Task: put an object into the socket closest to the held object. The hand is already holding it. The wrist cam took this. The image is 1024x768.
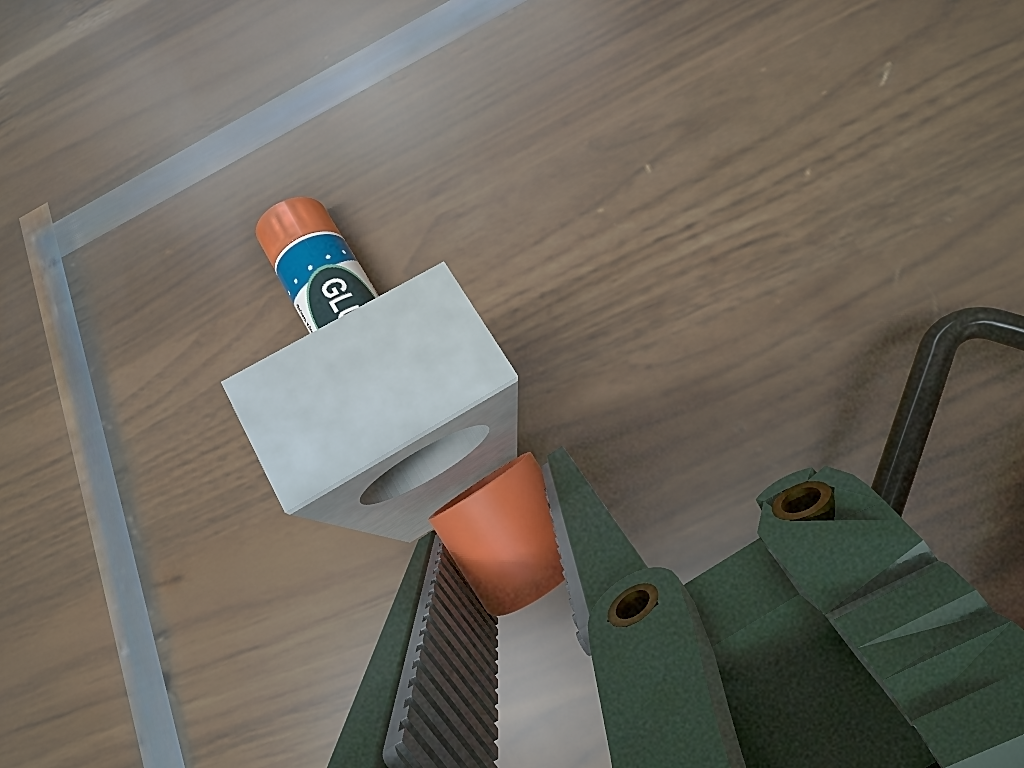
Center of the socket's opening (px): (426, 465)
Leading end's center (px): (479, 484)
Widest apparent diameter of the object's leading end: 122 px
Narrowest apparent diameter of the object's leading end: 7 px
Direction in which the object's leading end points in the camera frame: [-0.54, -0.84, 0.05]
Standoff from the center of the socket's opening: 5 mm
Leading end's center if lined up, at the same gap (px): (440, 489)
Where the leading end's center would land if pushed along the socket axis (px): (467, 464)
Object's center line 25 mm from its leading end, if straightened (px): (538, 583)
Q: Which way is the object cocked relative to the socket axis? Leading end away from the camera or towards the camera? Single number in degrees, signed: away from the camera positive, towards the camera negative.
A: -12
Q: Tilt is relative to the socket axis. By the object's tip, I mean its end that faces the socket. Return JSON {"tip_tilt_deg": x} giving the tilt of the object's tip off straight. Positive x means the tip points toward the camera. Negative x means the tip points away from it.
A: {"tip_tilt_deg": 12}
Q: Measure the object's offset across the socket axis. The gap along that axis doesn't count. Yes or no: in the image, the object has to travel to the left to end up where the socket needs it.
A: Yes
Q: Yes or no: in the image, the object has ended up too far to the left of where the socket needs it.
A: No
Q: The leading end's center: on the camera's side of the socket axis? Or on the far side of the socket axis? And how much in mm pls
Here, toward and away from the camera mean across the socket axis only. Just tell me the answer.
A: Far side, 21 mm
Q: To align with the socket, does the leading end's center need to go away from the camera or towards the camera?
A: Towards
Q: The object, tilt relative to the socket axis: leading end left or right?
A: Left
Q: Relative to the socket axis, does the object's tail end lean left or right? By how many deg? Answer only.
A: Right, 2°
